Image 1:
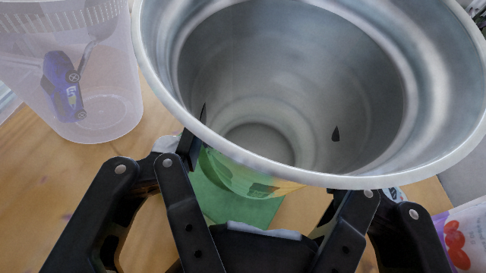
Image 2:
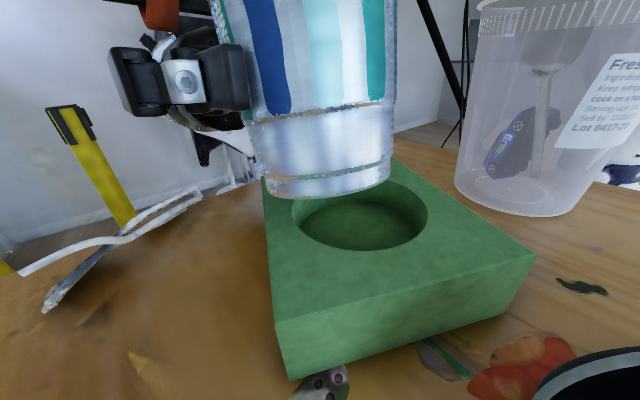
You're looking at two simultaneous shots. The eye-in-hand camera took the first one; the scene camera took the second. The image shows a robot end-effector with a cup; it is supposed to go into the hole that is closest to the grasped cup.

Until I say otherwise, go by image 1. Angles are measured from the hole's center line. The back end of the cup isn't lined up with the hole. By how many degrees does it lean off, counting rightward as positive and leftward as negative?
-2°
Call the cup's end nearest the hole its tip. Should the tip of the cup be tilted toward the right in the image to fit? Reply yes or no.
no
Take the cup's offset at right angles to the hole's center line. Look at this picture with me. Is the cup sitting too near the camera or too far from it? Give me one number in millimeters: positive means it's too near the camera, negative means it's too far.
+9.0 mm
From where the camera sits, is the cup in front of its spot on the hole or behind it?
in front
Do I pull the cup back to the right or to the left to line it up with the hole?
left
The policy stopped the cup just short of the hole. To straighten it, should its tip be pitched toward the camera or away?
Its tip should be pitched toward the camera.
